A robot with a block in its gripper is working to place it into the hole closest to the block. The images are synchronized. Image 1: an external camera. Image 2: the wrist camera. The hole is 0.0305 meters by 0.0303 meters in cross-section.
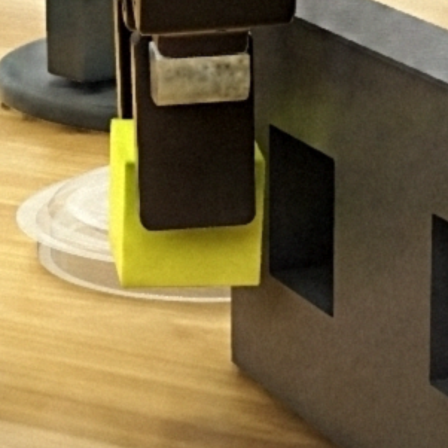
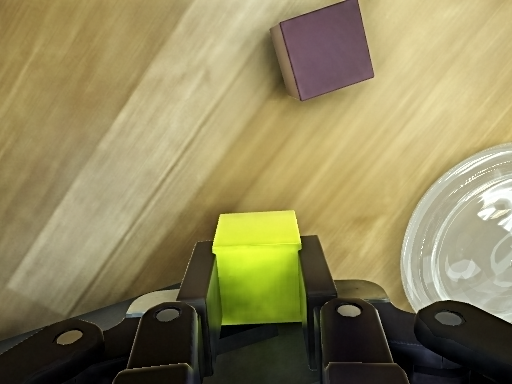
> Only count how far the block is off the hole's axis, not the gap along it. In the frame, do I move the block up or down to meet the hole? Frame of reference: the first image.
down

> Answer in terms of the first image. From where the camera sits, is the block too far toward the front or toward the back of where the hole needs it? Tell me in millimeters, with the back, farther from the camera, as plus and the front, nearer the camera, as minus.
+12 mm

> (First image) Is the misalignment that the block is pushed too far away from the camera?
Yes

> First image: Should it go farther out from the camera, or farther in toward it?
Farther in toward the camera, 12 mm.

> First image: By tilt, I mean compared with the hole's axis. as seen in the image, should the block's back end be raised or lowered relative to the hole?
it should be lowered.

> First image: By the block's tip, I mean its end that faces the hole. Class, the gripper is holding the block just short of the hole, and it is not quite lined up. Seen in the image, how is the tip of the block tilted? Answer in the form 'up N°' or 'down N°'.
down 5°

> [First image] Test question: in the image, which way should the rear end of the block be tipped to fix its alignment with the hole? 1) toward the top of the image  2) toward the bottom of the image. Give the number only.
2

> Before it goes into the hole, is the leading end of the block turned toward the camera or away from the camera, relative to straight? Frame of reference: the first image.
toward

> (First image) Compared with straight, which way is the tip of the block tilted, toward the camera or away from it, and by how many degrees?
Toward the camera, 13°
